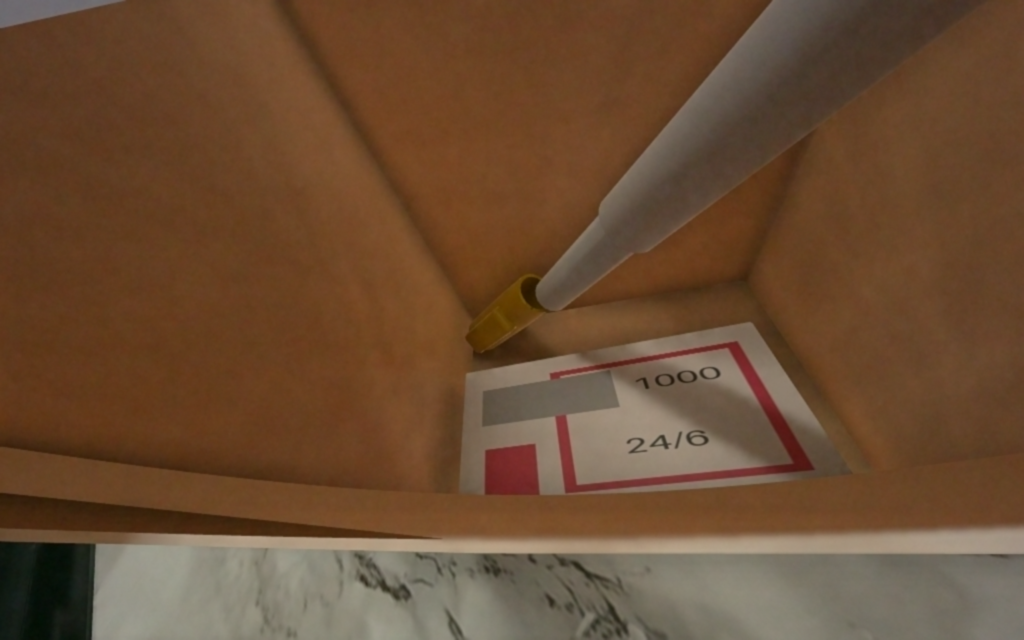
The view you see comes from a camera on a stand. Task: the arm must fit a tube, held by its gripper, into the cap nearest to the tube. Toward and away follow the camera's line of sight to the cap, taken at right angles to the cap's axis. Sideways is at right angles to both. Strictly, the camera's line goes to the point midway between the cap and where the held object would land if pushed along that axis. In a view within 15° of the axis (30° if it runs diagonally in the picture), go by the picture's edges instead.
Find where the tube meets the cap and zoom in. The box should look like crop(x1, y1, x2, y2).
crop(510, 160, 720, 370)
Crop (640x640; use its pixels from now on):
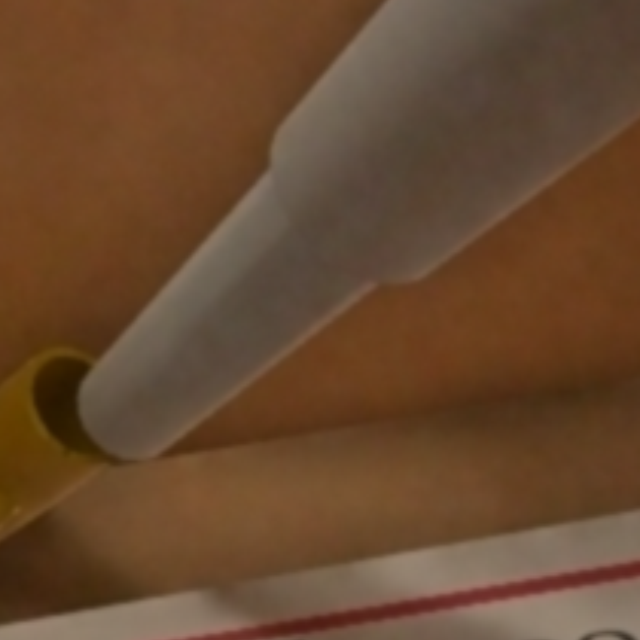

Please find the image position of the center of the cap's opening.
[79, 404]

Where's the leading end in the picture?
[128, 409]

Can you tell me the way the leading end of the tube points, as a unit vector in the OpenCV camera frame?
[-0.29, 0.31, 0.91]

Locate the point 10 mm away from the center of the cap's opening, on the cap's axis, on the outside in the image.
[161, 339]

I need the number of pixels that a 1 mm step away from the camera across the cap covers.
9.5

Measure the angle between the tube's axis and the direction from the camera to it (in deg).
33.7°

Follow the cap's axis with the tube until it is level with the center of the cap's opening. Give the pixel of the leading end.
[89, 438]

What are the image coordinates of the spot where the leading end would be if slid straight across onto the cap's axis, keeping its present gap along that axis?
[117, 374]

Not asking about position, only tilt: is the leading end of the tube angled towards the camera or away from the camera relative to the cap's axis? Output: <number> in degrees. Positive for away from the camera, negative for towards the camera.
12.9

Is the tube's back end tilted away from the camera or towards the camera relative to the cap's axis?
Towards
